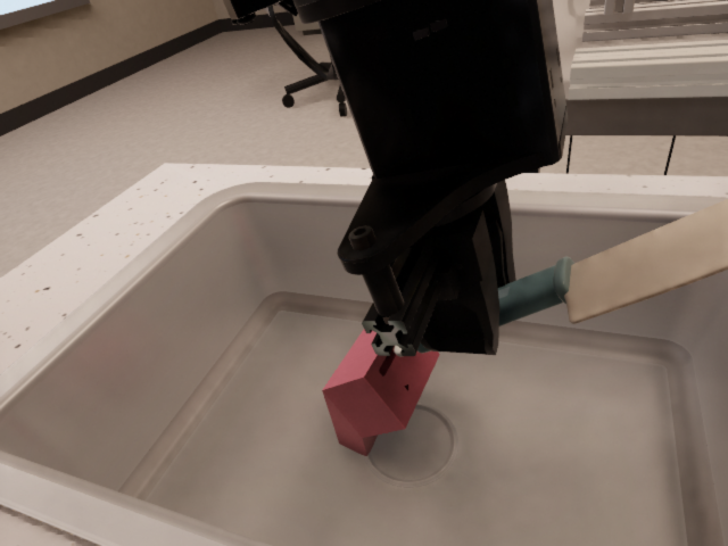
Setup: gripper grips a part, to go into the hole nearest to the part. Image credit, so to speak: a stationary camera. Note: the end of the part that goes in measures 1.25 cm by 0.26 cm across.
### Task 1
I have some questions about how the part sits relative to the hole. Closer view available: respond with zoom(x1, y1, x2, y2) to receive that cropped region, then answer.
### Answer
zoom(310, 290, 430, 410)
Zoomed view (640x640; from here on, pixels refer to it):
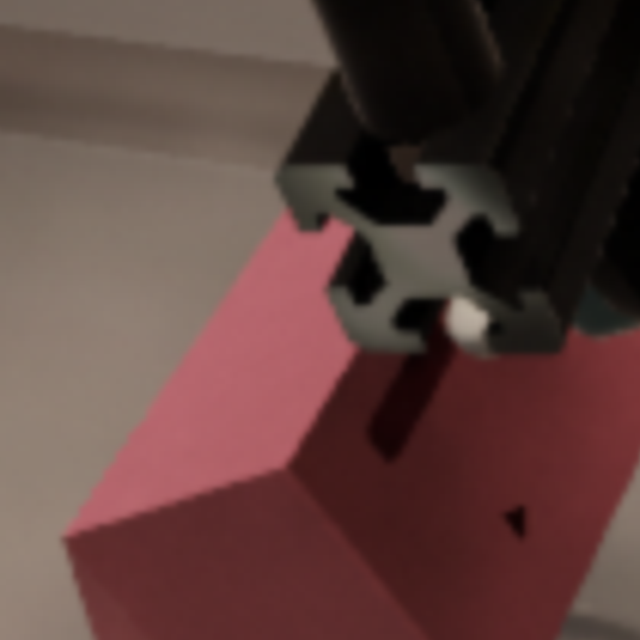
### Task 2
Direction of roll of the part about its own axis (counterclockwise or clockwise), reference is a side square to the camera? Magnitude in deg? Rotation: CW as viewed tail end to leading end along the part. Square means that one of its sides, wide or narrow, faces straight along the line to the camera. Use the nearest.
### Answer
Counterclockwise, 32°
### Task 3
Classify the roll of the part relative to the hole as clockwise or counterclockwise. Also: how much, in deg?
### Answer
Counterclockwise, 5°
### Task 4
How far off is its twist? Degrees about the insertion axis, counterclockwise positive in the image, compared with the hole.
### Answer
+5
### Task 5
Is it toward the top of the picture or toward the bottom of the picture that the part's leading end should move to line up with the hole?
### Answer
Down
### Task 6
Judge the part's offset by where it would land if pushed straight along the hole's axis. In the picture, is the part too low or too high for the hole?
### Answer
It's too high in the picture.
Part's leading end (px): [459, 307]
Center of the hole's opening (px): [412, 388]
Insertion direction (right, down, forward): [-0.69, 0.35, 0.63]
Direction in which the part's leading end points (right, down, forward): [-0.67, 0.37, 0.65]
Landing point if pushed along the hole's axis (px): [394, 330]
